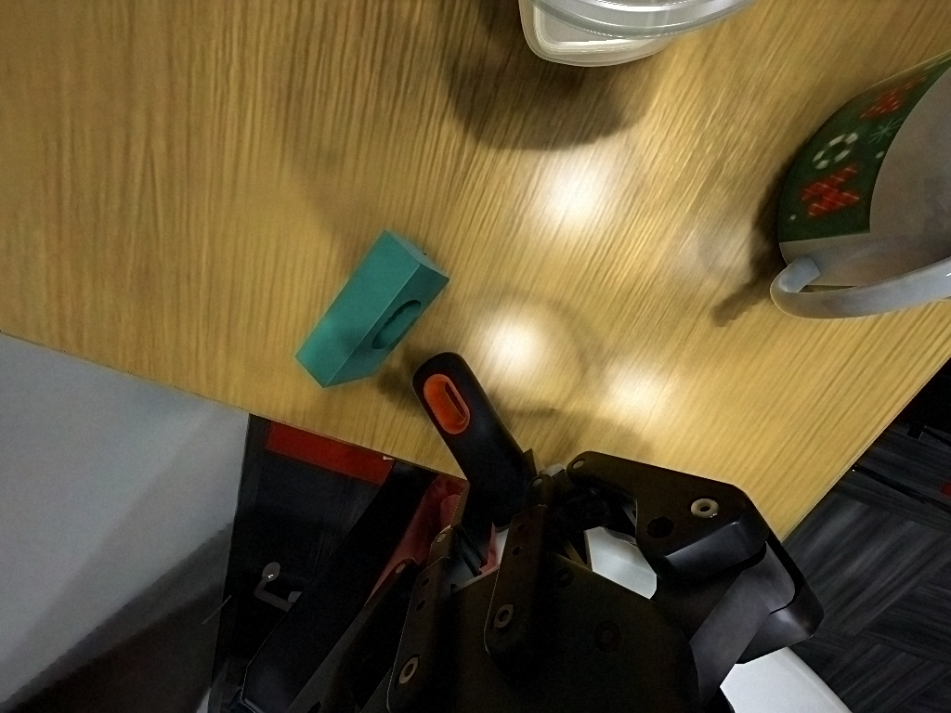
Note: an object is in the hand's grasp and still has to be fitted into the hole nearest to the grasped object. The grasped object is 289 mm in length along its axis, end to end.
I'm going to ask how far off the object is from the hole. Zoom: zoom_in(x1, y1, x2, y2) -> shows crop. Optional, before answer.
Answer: zoom_in(350, 240, 630, 520)
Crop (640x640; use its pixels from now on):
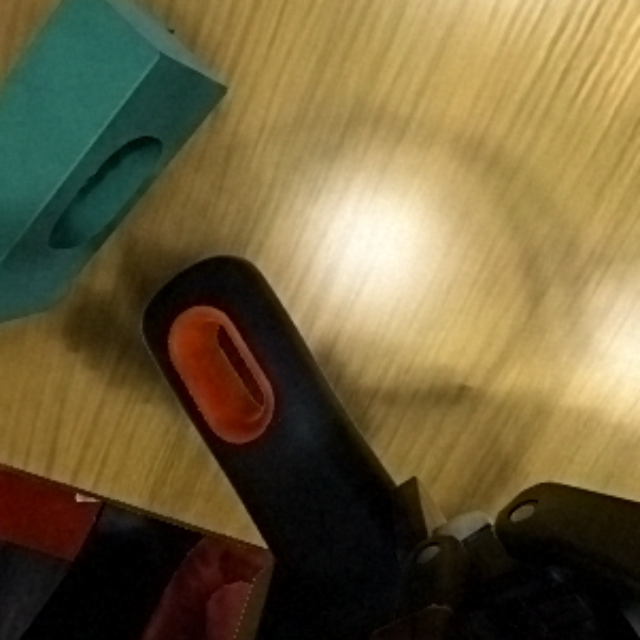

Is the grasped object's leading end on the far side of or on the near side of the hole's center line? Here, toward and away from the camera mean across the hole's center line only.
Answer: Far side

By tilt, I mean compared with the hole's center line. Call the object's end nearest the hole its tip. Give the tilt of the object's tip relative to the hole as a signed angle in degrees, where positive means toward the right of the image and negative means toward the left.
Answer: +11°

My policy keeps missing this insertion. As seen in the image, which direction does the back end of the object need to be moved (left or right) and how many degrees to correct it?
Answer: Right, 11 degrees

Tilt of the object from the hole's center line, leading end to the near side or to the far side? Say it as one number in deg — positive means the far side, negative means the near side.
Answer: 0

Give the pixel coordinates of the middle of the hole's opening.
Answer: (106, 194)

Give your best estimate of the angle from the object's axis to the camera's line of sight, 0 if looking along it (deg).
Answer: 77°

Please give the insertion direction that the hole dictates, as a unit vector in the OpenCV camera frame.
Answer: [-0.71, -0.69, 0.12]

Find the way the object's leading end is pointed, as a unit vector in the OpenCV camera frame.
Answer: [-0.56, -0.82, 0.14]

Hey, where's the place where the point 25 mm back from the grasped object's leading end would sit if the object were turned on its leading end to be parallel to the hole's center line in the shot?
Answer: (245, 339)

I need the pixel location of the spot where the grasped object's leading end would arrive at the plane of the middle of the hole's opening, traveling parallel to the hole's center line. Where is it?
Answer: (123, 216)
